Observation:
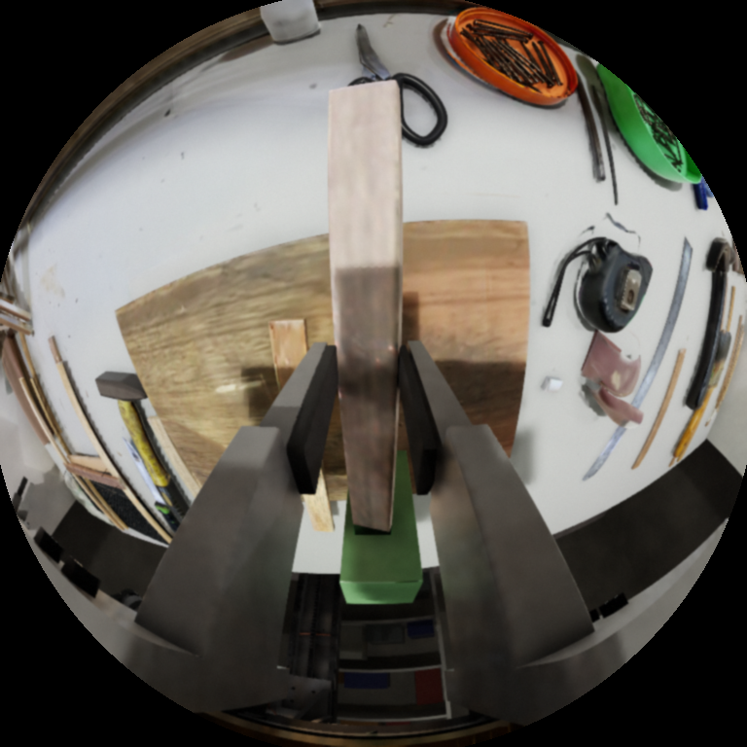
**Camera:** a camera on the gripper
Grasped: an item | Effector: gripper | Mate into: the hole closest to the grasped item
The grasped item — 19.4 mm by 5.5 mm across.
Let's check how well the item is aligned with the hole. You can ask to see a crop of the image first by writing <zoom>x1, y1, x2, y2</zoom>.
<zoom>290, 430, 430, 570</zoom>
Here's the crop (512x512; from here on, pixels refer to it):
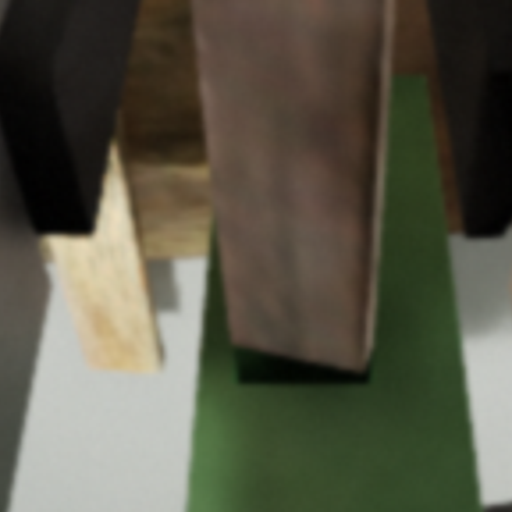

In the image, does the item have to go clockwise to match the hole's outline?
No.

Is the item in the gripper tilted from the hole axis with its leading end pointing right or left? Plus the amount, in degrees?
0.7° right

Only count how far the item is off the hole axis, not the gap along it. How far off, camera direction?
1.7 mm too far from the camera.
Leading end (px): (301, 344)
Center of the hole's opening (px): (303, 366)
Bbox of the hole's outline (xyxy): [231, 347, 375, 383]
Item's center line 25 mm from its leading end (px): (298, 243)
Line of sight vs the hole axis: 30.1°
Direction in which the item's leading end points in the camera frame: [0.01, 0.90, 0.45]
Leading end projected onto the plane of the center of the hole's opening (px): (301, 356)
